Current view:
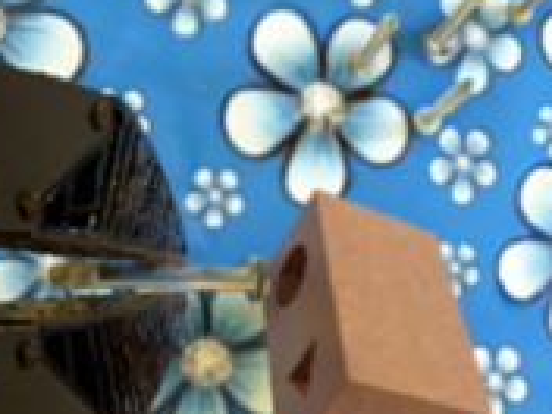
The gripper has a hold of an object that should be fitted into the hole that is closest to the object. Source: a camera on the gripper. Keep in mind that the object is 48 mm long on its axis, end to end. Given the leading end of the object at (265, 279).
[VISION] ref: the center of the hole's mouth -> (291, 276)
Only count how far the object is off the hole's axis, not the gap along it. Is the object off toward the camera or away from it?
away

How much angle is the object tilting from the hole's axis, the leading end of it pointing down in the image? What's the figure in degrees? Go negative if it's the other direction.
-15

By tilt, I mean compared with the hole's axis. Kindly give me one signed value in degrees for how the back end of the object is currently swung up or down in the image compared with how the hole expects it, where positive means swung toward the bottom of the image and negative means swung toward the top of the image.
+15°

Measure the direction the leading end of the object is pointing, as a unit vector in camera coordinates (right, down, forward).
[0.83, 0.00, 0.55]

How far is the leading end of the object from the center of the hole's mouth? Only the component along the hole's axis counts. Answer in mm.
3.0 mm

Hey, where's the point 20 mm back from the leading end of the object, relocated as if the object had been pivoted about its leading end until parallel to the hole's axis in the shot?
(185, 254)

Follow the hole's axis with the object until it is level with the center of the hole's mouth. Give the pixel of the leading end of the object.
(276, 283)
